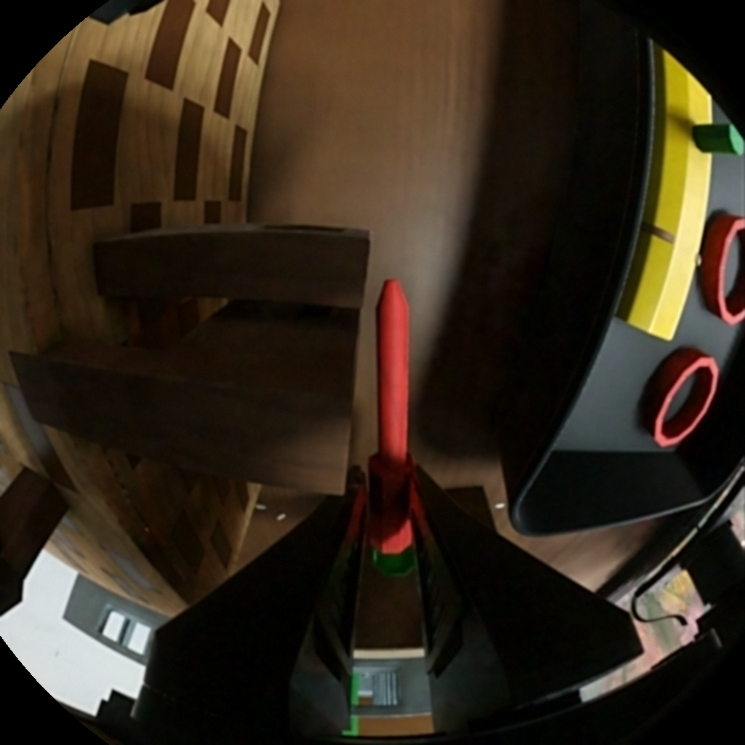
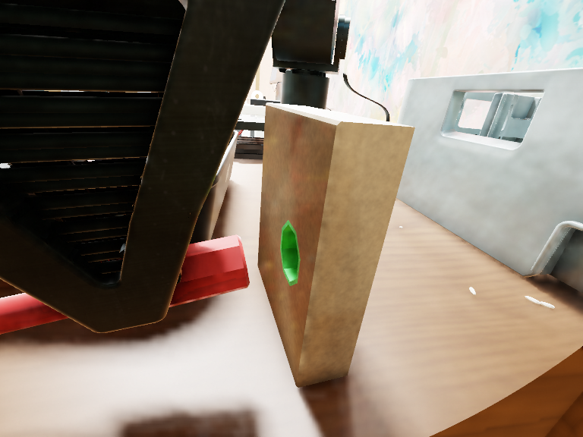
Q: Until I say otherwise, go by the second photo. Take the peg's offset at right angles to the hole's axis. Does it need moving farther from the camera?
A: Yes.
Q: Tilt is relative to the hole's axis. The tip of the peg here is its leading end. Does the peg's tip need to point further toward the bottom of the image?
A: Yes
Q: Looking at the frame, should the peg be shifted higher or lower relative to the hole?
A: Higher
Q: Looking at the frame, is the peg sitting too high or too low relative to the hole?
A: Too low
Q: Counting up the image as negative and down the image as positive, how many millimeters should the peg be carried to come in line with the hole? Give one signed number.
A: -1.1 mm
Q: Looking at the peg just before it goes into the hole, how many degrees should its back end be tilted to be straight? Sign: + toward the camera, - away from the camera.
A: +6°
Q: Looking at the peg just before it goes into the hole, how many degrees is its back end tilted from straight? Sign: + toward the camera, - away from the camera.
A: -6°
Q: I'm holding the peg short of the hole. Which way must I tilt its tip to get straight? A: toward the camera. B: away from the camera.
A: B
